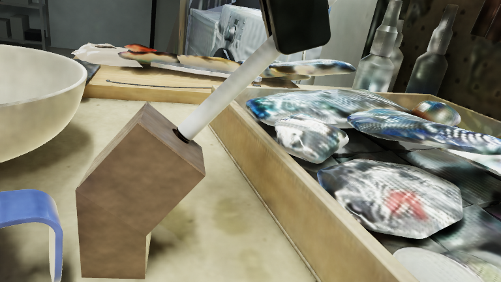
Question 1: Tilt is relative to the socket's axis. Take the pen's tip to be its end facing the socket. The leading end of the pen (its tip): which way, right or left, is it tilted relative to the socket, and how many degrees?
Left, 2°
